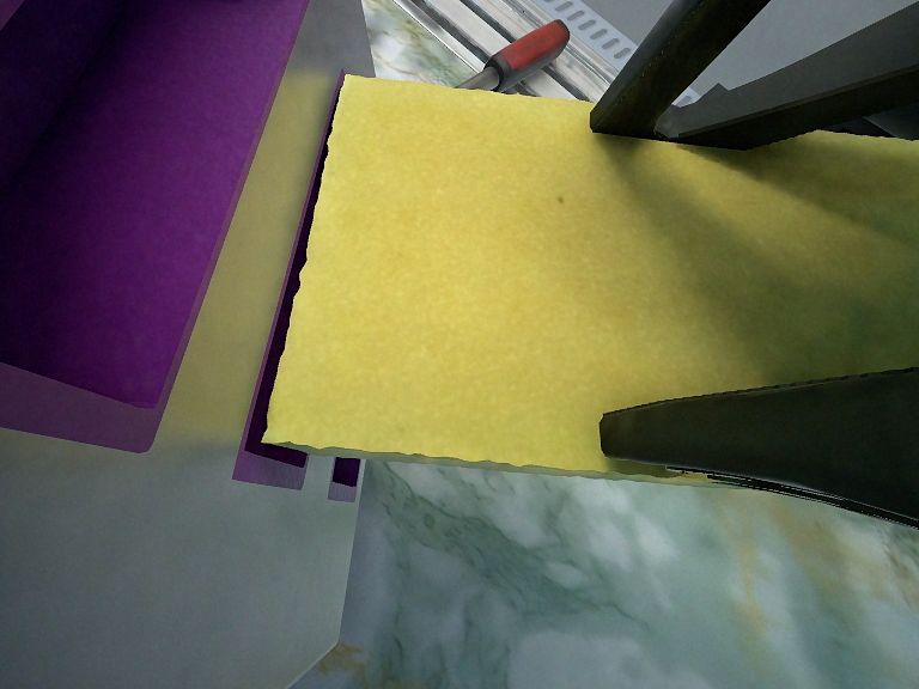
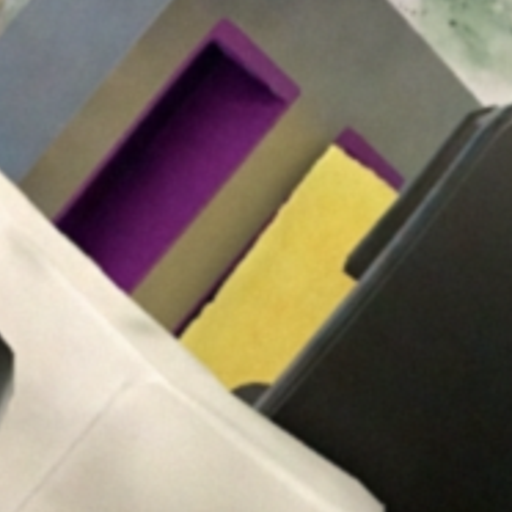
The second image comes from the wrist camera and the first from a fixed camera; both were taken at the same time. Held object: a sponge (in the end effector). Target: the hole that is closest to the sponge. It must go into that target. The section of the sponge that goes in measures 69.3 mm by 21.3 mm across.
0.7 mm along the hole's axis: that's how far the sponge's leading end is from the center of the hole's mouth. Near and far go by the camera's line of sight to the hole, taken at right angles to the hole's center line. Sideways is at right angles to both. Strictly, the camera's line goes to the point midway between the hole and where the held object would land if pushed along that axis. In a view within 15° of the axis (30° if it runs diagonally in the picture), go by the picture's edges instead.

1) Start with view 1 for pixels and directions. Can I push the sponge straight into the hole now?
No. Swing the sponge's rear end 2 degrees toward the top of the picture and 3 degrees nearer to the camera, pivoting on its leading end. Twist it 3 degrees clockwise, as seen from its rear end. Shift the sponge 1.6 mm toward the bottom of the picture and 1.5 mm further from the camera. Then slide it straight in.
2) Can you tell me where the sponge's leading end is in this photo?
(323, 258)
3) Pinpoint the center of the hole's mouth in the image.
(322, 267)
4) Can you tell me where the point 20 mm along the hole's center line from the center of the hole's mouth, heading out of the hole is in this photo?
(429, 273)
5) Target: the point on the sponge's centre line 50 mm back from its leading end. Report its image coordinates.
(592, 284)
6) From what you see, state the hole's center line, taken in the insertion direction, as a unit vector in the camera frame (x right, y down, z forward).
[-1.00, -0.06, 0.03]
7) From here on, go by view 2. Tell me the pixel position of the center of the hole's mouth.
(261, 291)
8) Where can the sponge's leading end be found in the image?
(258, 287)
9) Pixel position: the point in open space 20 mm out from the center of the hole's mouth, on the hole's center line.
(309, 346)
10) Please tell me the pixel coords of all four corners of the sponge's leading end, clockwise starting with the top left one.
(331, 142), (383, 179), (195, 410), (129, 392)
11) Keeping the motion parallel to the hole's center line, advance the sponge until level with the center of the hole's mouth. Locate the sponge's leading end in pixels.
(257, 286)
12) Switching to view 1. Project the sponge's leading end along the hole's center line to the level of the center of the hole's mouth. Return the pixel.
(319, 258)
